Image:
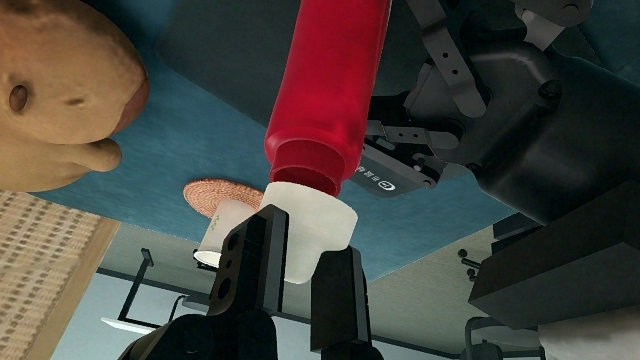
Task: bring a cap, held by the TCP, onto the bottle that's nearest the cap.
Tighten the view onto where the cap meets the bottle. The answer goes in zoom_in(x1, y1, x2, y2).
zoom_in(260, 130, 420, 290)
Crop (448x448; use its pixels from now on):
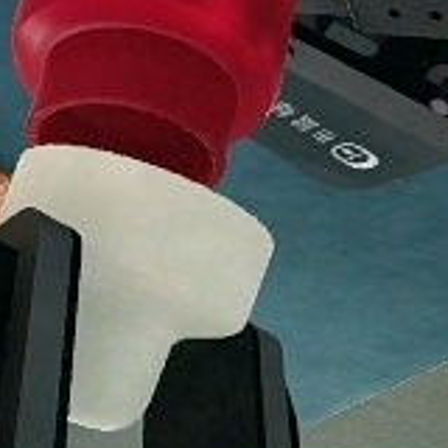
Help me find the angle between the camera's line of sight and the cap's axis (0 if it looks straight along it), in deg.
75 degrees
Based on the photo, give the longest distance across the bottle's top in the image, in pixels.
206 px
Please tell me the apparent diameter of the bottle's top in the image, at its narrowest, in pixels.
99 px
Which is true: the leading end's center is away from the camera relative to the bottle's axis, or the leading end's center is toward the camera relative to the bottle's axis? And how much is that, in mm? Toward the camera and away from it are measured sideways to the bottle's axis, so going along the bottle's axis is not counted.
away, 1.8 mm
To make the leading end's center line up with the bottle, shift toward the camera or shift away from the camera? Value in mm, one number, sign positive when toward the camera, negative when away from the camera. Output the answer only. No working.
1.8
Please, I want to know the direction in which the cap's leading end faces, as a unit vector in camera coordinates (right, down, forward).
[0.33, -0.89, 0.32]
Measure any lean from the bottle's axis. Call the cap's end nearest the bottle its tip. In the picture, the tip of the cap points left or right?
right
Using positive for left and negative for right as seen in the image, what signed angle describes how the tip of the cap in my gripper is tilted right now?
-8°
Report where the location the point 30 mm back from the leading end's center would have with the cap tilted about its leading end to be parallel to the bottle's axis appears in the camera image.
(103, 406)
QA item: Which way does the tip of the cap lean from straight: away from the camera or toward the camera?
The tip leans 11° toward the camera.
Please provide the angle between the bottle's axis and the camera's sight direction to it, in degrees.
61 degrees
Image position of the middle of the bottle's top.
(125, 154)
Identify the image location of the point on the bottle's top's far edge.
(116, 199)
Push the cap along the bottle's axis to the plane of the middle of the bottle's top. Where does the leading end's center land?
(154, 167)
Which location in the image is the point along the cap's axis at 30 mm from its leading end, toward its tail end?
(72, 404)
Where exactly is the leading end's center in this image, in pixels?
(146, 203)
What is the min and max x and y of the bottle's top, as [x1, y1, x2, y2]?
[25, 96, 225, 203]
